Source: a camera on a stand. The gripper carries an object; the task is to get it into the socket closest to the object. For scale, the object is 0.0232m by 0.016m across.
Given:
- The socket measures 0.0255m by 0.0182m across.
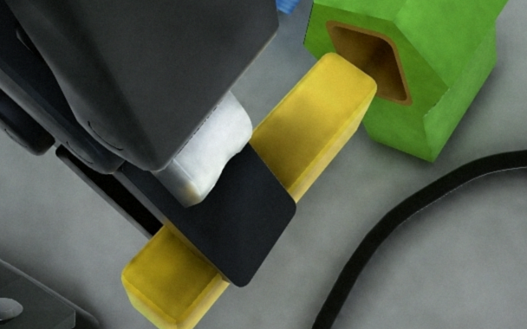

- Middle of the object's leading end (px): (346, 88)
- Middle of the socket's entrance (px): (369, 64)
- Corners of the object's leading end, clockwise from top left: (332, 45), (383, 79), (358, 126), (314, 95)
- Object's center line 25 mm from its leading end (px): (289, 153)
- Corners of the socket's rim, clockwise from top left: (328, 23), (390, 39), (409, 103), (353, 85)
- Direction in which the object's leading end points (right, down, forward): [0.61, -0.68, 0.41]
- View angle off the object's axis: 55°
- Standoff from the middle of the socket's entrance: 9.3 mm
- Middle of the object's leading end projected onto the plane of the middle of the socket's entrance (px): (365, 61)
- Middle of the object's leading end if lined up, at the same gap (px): (351, 91)
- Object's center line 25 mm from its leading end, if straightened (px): (292, 164)
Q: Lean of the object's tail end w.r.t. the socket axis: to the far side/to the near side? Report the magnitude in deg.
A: 11° to the near side
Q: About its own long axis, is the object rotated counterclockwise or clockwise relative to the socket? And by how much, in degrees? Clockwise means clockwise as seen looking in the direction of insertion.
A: 27° clockwise
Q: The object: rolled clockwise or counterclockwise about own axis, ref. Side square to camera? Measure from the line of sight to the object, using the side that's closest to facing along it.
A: Counterclockwise
